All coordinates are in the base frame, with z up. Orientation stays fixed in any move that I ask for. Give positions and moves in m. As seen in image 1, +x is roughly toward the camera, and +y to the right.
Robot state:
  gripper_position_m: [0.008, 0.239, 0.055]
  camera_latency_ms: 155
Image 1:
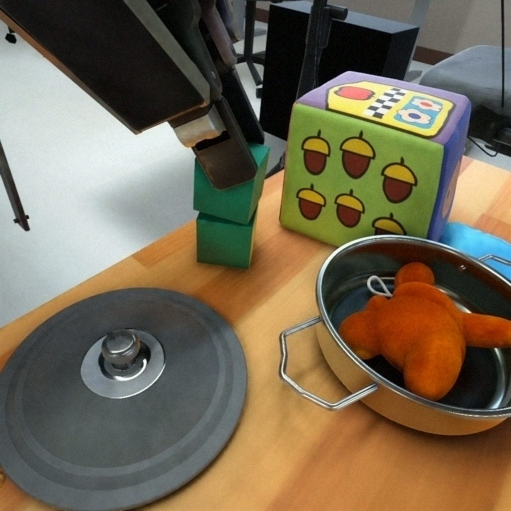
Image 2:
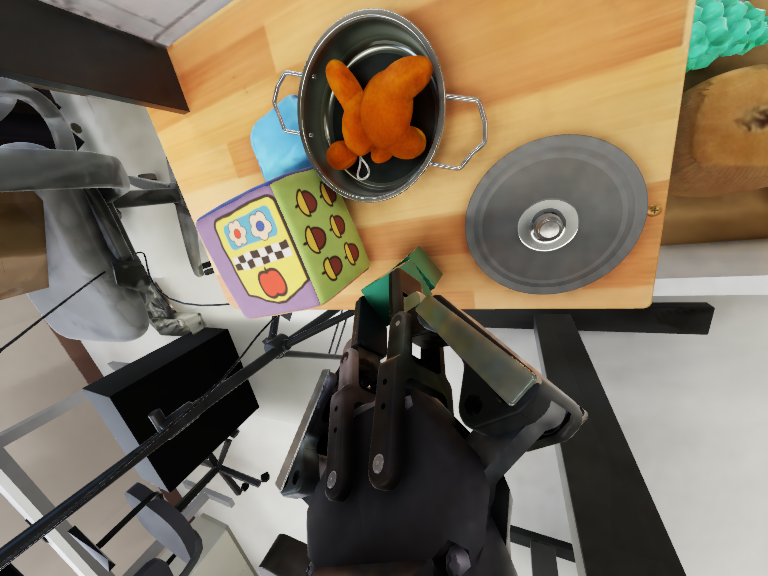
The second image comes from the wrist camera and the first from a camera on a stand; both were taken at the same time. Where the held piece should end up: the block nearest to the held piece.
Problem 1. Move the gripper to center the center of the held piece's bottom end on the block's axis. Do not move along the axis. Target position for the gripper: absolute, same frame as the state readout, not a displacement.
[0.008, 0.239, 0.055]
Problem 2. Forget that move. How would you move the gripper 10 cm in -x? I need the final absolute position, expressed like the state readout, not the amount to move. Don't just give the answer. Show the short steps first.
Now at [0.008, 0.239, 0.055]
Move by [-0.100, 0.000, 0.000]
x: 0.008 - 0.100 = -0.092
y: 0.239 + 0.000 = 0.239
z: 0.055 + 0.000 = 0.055
Answer: [-0.092, 0.239, 0.055]
